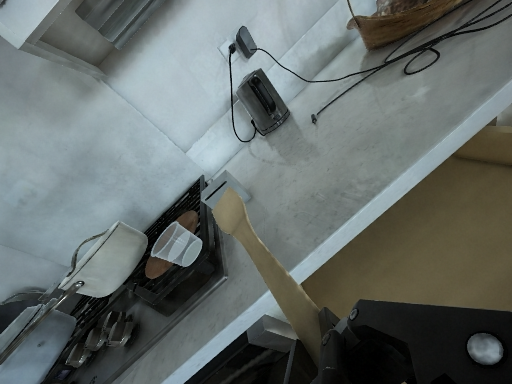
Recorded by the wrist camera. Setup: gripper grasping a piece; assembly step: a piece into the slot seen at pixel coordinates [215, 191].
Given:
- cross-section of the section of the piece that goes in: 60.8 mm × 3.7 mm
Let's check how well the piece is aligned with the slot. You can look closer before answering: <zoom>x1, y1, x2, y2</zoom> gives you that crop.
<zoom>100, 100, 330, 330</zoom>
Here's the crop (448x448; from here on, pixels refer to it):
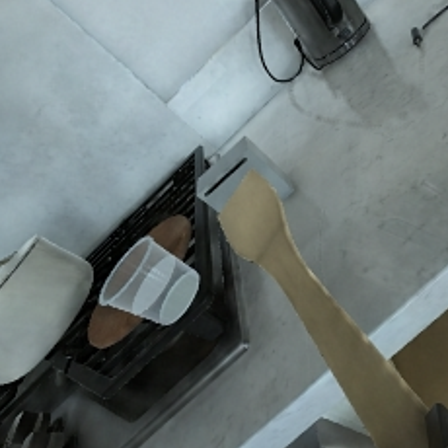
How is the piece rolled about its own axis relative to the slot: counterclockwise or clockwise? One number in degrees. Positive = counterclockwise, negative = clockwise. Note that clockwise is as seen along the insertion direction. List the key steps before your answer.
Across its leading end, its midline runs from (219, 215) to (250, 169)
Matched to the slot, that would run from (215, 213) to (253, 171)
So it's rolled about 9° counterclockwise
Final answer: 9
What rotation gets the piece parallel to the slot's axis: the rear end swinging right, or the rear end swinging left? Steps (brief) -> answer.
Leading end at (234, 192)
50 mm back along its center line: (251, 214)
If it were straight, that would be at (238, 221)
The difference has a component of 13.4 px right
At about 1.2 px/mm, that's 13.4 / 1.2 = 11.2 mm
Its rear end leans asin(11.2 / 50) = 13° that way, so its leading end points left
Final answer: left
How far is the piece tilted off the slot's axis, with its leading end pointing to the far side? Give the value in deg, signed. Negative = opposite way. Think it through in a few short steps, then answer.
Leading end at (234, 192)
50 mm back along its center line: (251, 214)
If it were straight, that would be at (238, 221)
The difference has a component of 3.8 px to the near side
At about 0.99 px/mm, that's 3.8 / 0.99 = 3.8 mm
Its rear end leans asin(3.8 / 50) = 4° that way, so its leading end points to the far side
Final answer: 4
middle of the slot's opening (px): (225, 177)
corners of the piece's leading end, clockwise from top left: (249, 168), (252, 170), (220, 215), (217, 214)
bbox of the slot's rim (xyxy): [206, 159, 245, 194]
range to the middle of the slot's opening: 39.9 cm
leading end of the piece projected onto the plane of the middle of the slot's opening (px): (231, 160)
